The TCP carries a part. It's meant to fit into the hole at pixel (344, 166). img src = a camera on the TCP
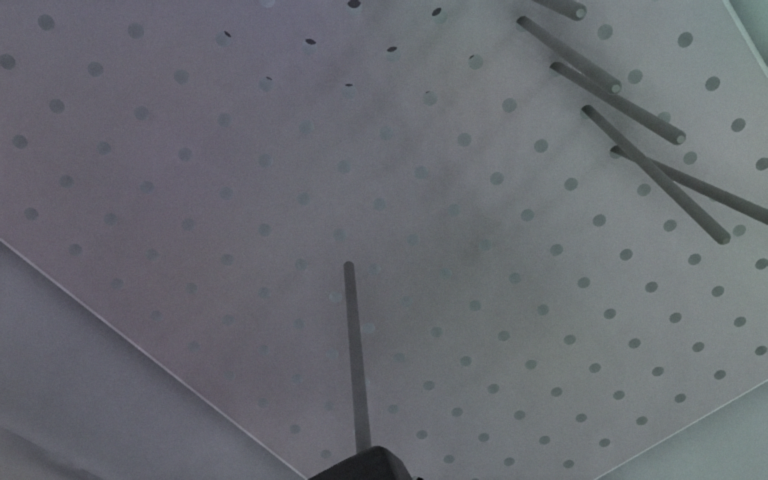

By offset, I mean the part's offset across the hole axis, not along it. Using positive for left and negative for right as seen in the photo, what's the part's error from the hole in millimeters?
-0.8 mm
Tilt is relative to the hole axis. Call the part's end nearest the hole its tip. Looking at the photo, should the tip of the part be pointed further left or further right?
It should be pointed further right.
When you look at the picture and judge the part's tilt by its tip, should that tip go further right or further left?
The tip should go further right.
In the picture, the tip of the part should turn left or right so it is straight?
right
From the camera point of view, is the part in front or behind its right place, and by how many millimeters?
Behind, 8.6 mm
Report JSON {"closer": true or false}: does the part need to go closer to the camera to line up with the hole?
{"closer": true}
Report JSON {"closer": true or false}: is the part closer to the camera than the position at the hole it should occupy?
{"closer": false}
